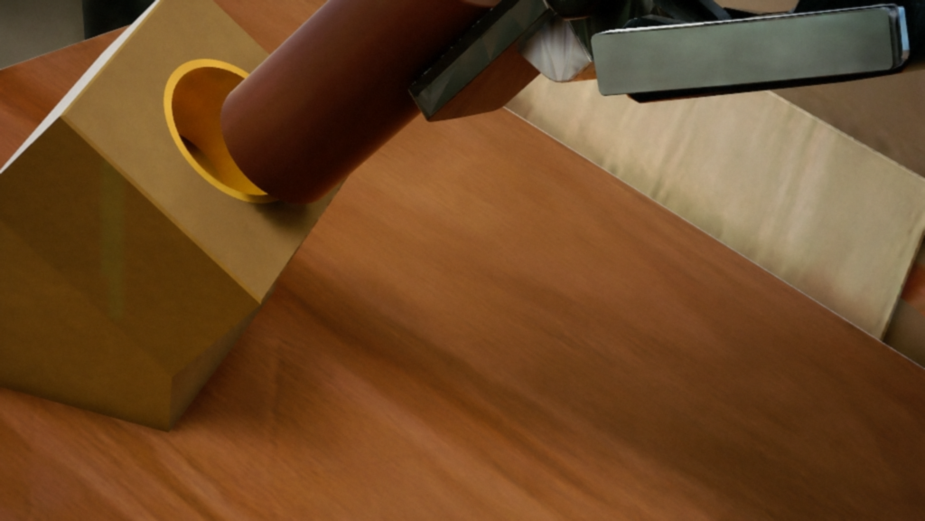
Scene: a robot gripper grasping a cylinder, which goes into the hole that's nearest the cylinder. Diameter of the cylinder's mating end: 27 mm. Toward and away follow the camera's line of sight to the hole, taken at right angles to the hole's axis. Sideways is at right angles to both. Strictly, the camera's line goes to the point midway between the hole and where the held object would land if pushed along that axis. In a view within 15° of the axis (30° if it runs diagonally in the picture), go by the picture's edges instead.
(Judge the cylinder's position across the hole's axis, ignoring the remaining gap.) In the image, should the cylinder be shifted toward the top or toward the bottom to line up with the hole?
Toward the top
